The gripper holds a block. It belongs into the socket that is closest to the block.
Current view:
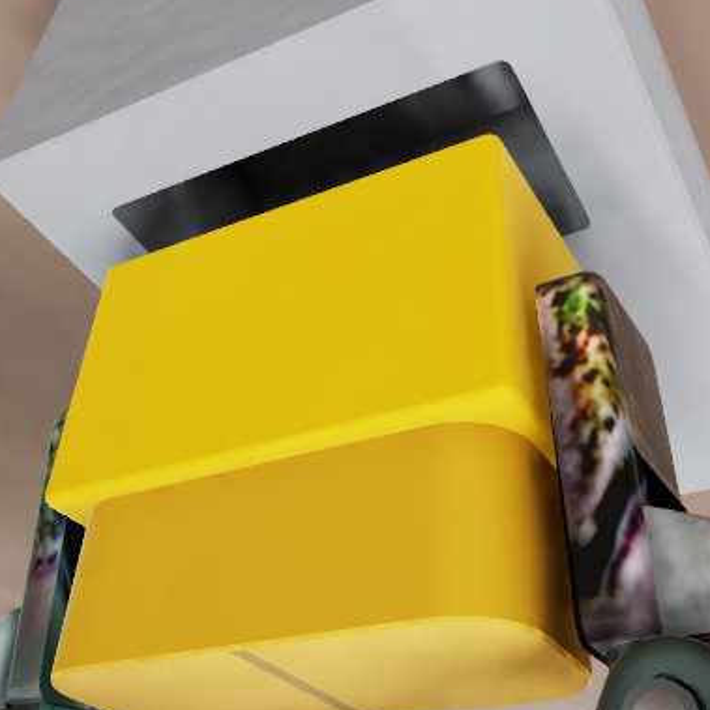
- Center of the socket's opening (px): [347, 218]
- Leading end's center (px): [340, 270]
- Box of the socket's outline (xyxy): [107, 57, 593, 337]
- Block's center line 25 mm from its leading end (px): [328, 424]
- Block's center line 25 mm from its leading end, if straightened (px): [325, 417]
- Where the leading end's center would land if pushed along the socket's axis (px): [345, 222]

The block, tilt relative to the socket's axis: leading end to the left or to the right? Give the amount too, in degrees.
1° left

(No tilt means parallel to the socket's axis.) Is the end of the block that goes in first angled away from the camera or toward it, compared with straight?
toward

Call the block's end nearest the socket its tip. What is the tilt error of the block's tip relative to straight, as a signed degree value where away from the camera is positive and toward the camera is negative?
-4°

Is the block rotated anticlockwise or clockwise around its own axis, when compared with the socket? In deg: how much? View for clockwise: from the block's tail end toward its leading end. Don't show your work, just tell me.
1° anticlockwise

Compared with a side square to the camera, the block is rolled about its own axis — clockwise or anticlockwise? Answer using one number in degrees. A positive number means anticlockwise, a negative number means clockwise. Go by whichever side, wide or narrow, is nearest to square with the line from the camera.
33

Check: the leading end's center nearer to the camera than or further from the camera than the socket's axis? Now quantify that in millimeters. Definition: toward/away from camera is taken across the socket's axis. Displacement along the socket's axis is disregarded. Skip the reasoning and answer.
0.8 mm further
